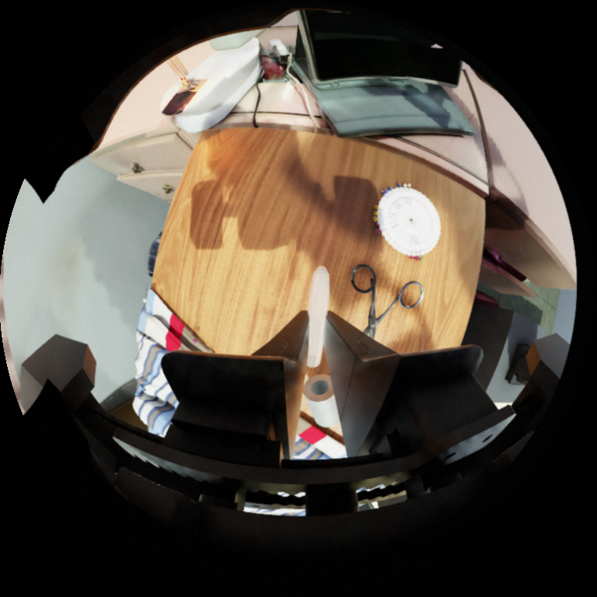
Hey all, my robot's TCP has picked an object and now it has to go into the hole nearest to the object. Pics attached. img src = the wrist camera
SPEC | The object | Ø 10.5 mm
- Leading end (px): [312, 360]
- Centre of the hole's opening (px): [319, 387]
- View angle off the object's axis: 33°
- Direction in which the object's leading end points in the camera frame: [-0.01, 0.77, 0.64]
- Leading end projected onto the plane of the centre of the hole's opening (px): [320, 387]
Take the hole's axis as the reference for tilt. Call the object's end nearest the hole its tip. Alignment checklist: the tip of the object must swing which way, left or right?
right
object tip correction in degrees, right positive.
13
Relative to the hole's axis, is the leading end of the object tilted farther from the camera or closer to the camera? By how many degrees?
Farther, 12°
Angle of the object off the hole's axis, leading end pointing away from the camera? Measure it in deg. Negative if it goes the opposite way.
12
